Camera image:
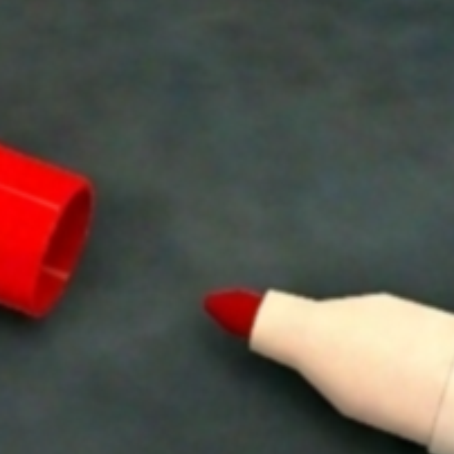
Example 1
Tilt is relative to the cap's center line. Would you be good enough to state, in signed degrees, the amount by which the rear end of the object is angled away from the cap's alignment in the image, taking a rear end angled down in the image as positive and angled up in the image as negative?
-2°
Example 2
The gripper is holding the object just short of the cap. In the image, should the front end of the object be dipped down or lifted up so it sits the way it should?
up
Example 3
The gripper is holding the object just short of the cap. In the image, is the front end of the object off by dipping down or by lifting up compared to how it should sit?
down
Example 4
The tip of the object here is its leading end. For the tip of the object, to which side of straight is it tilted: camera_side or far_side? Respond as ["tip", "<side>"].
["tip", "far_side"]
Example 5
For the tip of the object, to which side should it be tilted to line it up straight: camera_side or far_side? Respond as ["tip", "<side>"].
["tip", "camera_side"]
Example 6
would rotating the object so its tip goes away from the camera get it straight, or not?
no
